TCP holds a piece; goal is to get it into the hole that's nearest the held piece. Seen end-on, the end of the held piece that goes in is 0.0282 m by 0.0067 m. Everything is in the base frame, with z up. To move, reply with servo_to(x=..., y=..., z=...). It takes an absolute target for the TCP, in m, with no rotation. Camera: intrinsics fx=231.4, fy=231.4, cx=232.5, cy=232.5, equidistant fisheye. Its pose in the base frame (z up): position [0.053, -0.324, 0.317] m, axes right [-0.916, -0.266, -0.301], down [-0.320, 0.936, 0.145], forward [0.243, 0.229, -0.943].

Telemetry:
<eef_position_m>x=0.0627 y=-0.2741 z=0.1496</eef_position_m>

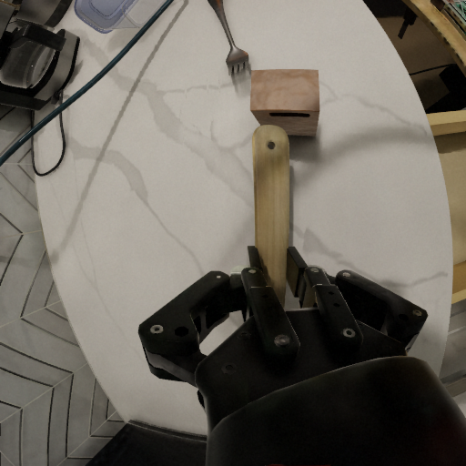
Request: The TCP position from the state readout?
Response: x=0.0627 y=-0.2741 z=0.1496
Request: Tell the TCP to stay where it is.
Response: servo_to(x=0.0627, y=-0.2741, z=0.1496)
